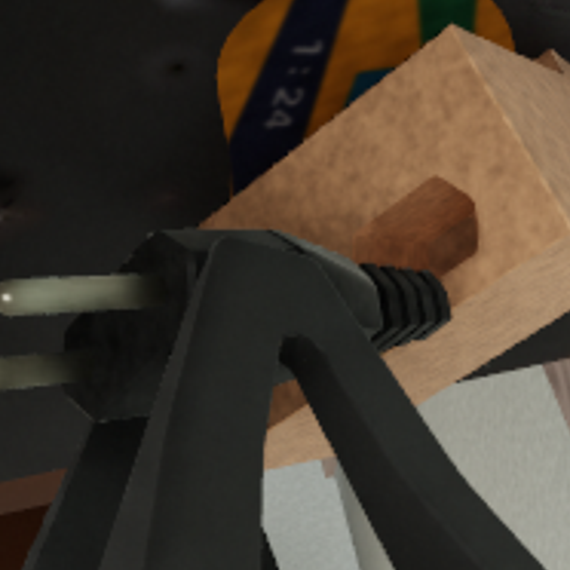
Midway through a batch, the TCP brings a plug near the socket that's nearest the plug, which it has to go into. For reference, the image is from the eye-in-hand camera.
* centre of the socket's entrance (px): (412, 243)
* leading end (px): (426, 305)
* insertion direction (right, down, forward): [0.56, 0.12, 0.82]
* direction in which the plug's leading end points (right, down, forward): [0.72, 0.05, 0.69]
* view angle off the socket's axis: 29°
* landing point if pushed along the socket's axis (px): (430, 305)

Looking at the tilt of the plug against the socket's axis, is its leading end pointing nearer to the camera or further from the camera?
nearer

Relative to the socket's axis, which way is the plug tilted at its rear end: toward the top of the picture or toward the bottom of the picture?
down

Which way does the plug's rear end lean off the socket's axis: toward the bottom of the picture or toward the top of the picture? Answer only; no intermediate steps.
down

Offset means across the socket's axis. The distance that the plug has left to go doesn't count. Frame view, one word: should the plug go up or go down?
up

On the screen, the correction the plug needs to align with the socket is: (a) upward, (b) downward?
(a) upward

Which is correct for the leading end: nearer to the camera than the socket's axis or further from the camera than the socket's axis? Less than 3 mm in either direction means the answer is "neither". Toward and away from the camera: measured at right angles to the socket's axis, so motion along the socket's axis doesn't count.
nearer

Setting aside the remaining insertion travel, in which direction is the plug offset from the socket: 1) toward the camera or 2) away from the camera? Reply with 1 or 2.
1
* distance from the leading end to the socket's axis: 10.7 mm
